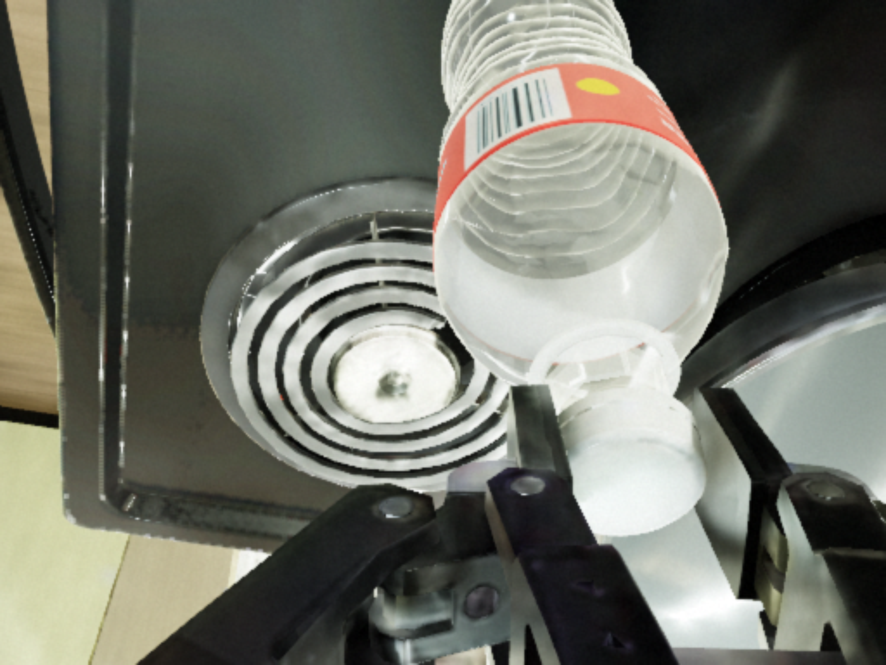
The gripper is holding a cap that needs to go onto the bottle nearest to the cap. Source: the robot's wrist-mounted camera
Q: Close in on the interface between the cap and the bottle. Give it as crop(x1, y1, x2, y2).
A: crop(510, 280, 770, 540)
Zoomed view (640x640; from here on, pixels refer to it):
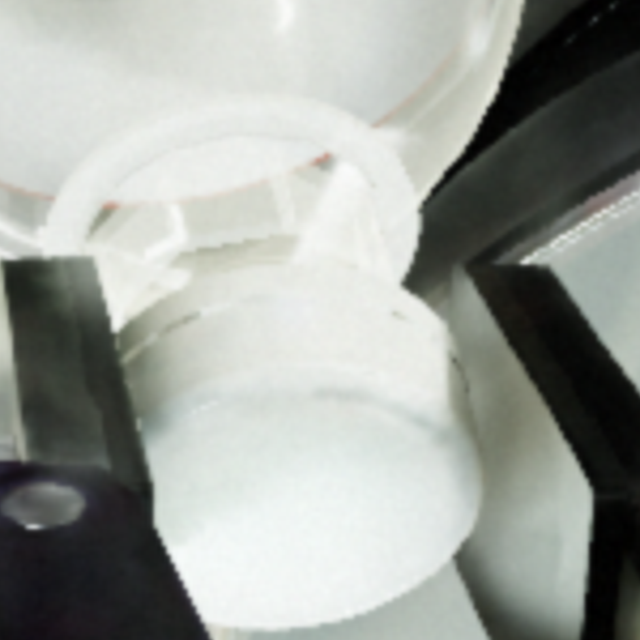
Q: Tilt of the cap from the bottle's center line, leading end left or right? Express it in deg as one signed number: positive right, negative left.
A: 2
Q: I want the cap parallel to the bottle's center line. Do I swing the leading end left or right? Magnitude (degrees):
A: left, 2°
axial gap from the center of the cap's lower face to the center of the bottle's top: 0.15 cm
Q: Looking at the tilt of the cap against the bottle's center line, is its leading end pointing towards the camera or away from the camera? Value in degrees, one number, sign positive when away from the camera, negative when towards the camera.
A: 0
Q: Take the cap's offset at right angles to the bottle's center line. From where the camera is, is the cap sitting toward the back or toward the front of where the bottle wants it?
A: back
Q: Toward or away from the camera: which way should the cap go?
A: Toward the camera
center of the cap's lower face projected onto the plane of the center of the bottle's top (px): (265, 383)
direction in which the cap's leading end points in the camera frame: [0.01, -0.63, 0.77]
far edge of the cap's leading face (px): (297, 519)
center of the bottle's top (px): (248, 334)
